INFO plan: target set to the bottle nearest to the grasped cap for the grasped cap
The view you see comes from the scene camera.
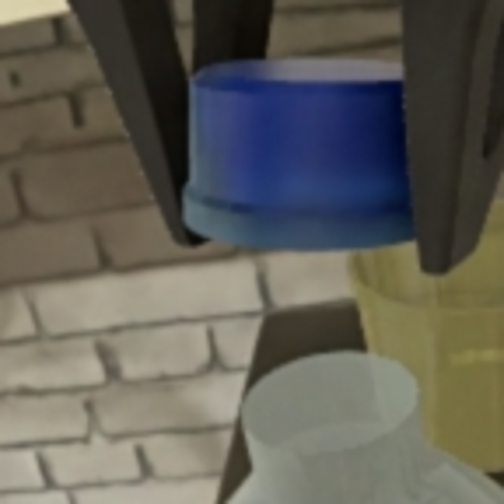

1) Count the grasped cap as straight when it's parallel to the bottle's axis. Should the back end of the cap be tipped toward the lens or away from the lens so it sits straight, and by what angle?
Toward the lens, 8.2°
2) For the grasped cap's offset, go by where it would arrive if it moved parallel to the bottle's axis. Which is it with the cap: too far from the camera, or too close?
Too far from the camera, 4.9 mm.
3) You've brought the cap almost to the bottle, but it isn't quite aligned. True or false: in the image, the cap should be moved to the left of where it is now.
True
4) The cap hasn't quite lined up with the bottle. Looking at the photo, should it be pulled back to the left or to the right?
It should be pulled back to the left.
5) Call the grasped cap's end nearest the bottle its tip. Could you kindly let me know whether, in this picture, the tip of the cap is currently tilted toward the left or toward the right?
The tip is tilted toward the left.
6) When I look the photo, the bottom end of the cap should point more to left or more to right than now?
right
